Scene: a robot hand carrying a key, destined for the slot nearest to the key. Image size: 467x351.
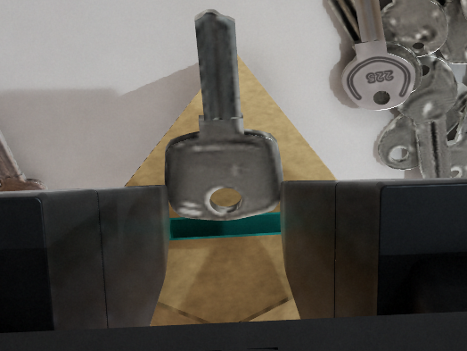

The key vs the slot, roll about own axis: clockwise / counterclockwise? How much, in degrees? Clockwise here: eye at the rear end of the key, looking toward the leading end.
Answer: 2 degrees counterclockwise
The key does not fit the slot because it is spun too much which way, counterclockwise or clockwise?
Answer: counterclockwise
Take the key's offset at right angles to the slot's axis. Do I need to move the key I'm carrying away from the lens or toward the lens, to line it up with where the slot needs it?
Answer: I need to move it away from the lens.
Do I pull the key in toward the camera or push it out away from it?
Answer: Push it out away from the camera, 14 mm.
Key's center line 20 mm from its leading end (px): (220, 138)
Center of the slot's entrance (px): (228, 225)
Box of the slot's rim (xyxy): [167, 213, 289, 238]
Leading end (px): (227, 218)
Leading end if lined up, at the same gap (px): (223, 175)
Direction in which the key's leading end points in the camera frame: [0.01, 0.83, 0.56]
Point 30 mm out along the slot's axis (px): (218, 118)
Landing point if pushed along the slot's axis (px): (232, 270)
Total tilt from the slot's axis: 1 degree
